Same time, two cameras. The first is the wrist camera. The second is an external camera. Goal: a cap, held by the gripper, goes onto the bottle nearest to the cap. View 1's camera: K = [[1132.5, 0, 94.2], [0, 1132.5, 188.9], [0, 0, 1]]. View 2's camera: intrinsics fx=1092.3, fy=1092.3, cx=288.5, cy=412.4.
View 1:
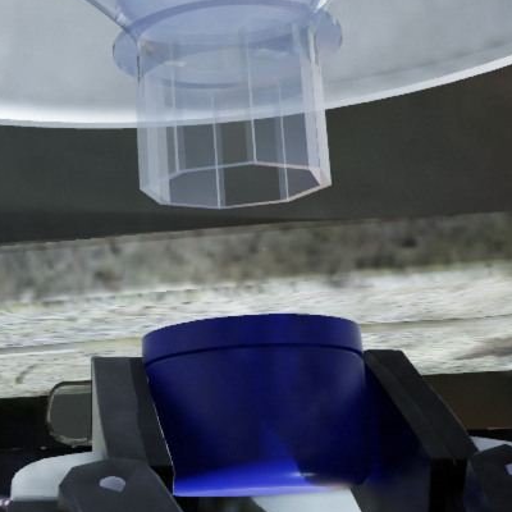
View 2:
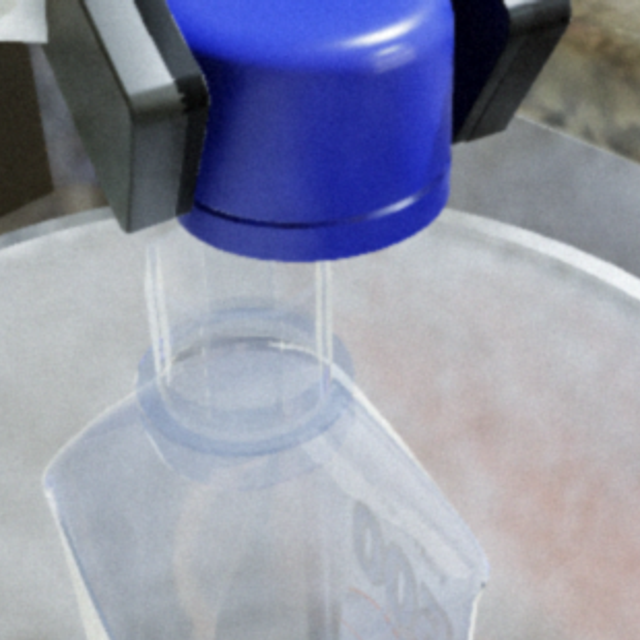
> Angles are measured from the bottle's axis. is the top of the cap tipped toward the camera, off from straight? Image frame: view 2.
no
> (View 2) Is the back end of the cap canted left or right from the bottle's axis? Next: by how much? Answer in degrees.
1° left
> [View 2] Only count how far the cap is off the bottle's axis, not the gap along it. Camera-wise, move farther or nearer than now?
Farther
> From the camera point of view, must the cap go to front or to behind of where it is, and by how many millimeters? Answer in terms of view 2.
To behind, 12 mm
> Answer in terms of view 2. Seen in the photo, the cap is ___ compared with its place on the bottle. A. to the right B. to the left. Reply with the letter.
A
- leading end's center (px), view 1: (249, 335)
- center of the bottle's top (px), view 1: (236, 187)
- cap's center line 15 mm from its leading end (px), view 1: (257, 440)
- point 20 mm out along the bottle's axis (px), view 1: (245, 334)
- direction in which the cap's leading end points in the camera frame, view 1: [-0.03, -0.95, 0.31]
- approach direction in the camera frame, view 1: [-0.03, -0.97, 0.25]
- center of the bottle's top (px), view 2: (238, 261)
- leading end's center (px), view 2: (309, 187)
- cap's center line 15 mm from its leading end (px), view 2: (303, 58)
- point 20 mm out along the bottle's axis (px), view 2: (228, 124)
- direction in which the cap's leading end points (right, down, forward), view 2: [0.06, 0.76, 0.64]
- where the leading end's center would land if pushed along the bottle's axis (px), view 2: (311, 315)
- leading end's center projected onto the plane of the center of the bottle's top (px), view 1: (241, 212)
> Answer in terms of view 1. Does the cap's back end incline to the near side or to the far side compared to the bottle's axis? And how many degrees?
3° to the near side
